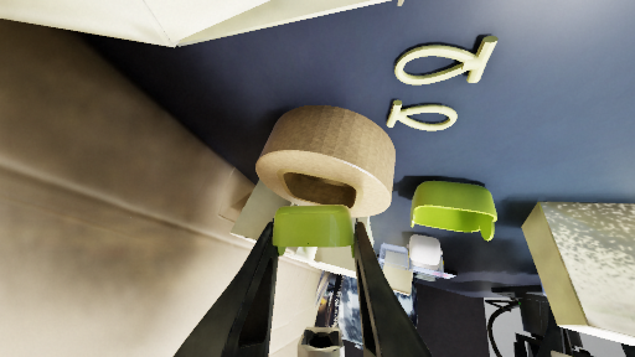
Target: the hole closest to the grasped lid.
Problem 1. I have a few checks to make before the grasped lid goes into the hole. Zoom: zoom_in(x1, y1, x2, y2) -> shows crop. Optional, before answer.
zoom_in(250, 130, 410, 290)
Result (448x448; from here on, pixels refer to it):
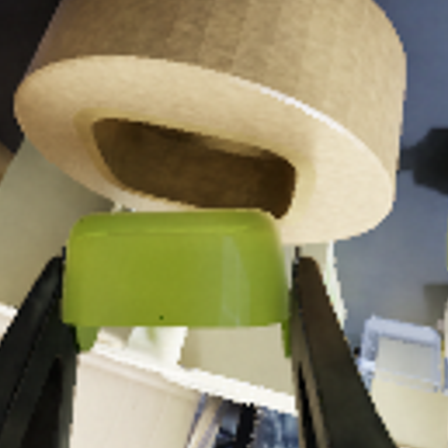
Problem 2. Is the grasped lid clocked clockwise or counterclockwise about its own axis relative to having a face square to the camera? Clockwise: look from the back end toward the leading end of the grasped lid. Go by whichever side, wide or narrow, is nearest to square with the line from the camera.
Counterclockwise
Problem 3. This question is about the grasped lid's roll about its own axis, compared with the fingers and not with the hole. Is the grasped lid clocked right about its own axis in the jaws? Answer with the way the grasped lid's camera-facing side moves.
No
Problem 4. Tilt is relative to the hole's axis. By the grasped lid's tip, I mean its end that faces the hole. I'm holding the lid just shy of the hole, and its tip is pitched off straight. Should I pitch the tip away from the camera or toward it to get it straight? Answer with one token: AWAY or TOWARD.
AWAY
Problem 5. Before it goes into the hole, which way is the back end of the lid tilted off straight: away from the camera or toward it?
The back end is tilted 16° away from the camera.
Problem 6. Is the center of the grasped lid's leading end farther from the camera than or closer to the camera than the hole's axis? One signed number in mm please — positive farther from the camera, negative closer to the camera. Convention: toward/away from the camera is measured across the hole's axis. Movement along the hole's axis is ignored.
-3
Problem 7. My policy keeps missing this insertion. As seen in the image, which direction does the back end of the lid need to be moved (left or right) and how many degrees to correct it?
Left, 18 degrees
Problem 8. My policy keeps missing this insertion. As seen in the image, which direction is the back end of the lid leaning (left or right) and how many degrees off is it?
Right, 18 degrees
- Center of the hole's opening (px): (194,175)
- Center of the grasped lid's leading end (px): (180,211)
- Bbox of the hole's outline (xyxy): [92, 118, 297, 220]
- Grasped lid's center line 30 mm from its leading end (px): (183,351)
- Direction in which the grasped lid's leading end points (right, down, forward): [-0.02, -0.98, 0.17]
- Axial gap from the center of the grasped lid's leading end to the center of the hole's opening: 10 mm
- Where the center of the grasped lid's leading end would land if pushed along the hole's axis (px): (192,169)
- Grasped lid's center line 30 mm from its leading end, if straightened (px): (140,348)
